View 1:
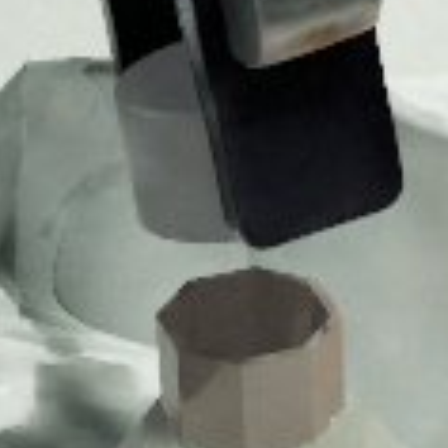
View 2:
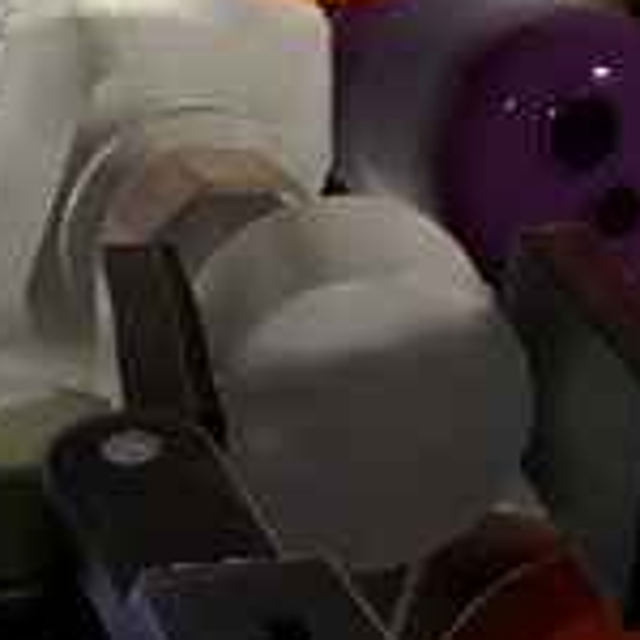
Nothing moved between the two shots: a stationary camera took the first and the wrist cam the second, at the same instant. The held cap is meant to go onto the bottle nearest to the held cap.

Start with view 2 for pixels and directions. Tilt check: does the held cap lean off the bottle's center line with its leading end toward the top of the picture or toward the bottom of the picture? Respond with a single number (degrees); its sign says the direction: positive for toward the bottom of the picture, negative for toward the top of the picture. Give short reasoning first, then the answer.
Leading end at x=332, y=344
10 mm back along its center line: x=352, y=391
If it were straight, that would be at x=371, y=381
The difference has a component of 8.4 px toward the bottom of the picture
At about 10.35 px/mm, that's 8.4 / 10.35 = 0.8 mm
Its back end leans asin(0.8 / 10) = 5° that way, so its leading end points toward the top of the picture
So: -5
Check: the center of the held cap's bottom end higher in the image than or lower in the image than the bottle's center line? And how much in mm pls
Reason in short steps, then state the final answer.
Leading end at x=332, y=344, bottle at x=244, y=289
Gap along the axis ≈ 19.7 mm
Pushed straight on, it lands at x=265, y=282
Its miss has a component of 5.3 px toward the top of the picture
Scale that way ≈ 9.09 px/mm
Offset = 5.3 / 9.09 = 0.6 mm
So: 0.6 mm higher
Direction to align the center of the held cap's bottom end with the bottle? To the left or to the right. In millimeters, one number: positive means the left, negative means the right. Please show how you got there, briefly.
Leading end at x=332, y=344, bottle at x=244, y=289
Gap along the axis ≈ 19.7 mm
Pushed straight on, it lands at x=265, y=282
Its miss has a component of 21.3 px to the right
Scale that way ≈ 9.18 px/mm
Offset = 21.3 / 9.18 = 2.3 mm
So: +2.3
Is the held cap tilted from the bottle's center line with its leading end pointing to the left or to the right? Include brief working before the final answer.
Leading end at x=332, y=344
10 mm back along its center line: x=352, y=391
If it were straight, that would be at x=371, y=381
The difference has a component of 17.6 px to the left
At about 10.49 px/mm, that's 17.6 / 10.49 = 1.7 mm
Its back end leans asin(1.7 / 10) = 10° that way, so its leading end points to the right
So: right
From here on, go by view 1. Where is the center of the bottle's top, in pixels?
x=247, y=314
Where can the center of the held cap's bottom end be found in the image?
x=250, y=193
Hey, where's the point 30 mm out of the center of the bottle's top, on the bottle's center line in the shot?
x=236, y=117
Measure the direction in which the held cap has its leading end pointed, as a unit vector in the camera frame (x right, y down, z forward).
[0.20, 0.92, 0.35]
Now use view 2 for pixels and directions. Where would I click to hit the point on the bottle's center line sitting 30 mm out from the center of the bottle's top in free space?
x=347, y=391
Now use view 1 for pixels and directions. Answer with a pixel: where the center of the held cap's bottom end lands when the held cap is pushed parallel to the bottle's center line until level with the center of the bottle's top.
x=258, y=321
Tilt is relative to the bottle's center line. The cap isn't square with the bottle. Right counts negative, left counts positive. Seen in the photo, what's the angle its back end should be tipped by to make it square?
-8°
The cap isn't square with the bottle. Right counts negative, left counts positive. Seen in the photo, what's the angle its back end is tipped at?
8°
